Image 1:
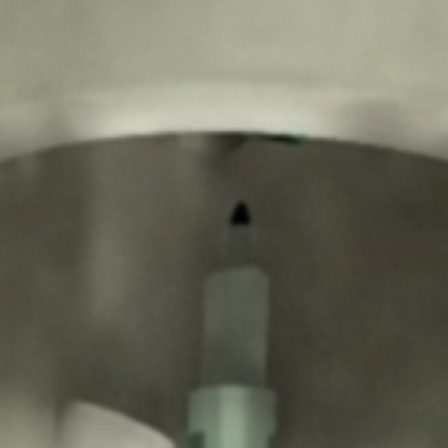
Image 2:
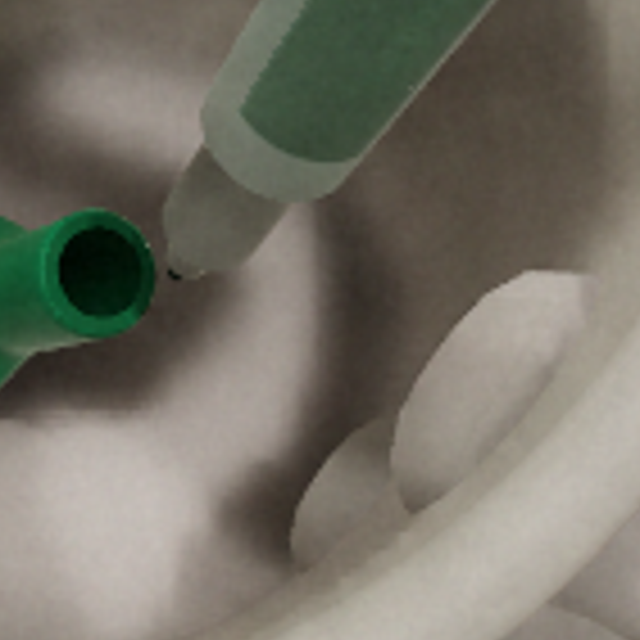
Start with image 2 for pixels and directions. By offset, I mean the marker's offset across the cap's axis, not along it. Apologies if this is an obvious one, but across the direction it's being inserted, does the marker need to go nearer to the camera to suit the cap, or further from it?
nearer
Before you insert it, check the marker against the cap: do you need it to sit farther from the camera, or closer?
Closer
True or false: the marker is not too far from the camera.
False
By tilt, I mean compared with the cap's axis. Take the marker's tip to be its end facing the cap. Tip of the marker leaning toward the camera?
No
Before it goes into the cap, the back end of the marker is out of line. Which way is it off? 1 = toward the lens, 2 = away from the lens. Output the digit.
1
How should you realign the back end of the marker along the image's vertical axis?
Tilt it down
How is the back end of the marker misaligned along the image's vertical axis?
Tilted up
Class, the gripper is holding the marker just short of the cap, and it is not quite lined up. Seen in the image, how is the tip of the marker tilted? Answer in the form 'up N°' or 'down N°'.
down 19°
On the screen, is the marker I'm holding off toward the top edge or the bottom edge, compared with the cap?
bottom
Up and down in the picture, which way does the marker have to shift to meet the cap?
Up
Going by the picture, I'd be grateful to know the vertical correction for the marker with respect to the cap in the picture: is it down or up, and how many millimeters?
Up, 2 mm
